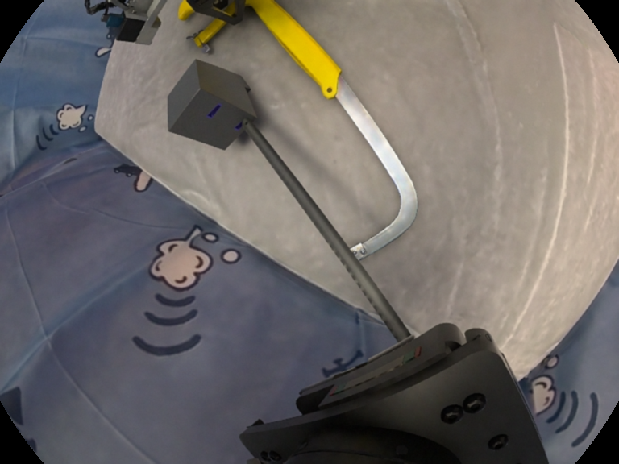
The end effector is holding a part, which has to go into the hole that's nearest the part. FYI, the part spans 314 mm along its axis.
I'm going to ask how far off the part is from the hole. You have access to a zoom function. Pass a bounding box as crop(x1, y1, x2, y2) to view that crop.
crop(200, 70, 300, 170)
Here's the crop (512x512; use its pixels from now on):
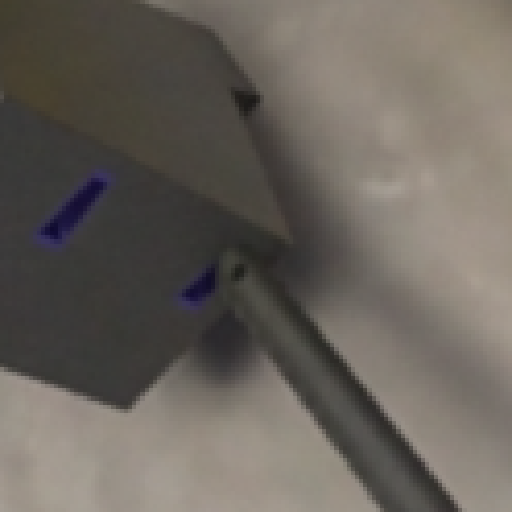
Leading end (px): (225, 254)
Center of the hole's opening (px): (216, 276)
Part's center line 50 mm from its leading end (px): (346, 413)
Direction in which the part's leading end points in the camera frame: [-0.55, -0.78, 0.31]
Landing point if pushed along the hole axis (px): (224, 252)

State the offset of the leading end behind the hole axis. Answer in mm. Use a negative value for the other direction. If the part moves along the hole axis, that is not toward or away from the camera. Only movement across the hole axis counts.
-5
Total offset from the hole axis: 6 mm
